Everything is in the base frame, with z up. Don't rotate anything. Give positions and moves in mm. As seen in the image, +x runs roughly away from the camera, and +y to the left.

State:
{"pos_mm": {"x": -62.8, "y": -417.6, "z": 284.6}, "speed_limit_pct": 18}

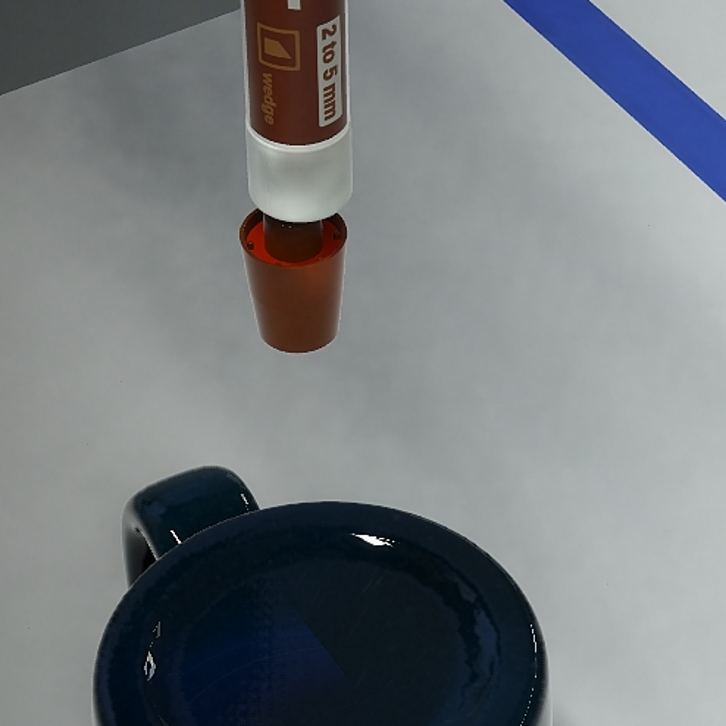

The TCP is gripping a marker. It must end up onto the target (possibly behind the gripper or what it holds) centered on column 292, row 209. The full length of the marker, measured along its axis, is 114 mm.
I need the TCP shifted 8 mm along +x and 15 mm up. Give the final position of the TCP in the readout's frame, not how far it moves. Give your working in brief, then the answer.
Now at {"x": -62.8, "y": -417.6, "z": 284.6}
Move by {"x": 8.0, "y": 0.0, "z": 15.0}
x: -62.8 + 8.0 = -54.8
y: -417.6 + 0.0 = -417.6
z: 284.6 + 15.0 = 299.6
=> {"x": -54.8, "y": -417.6, "z": 299.6}
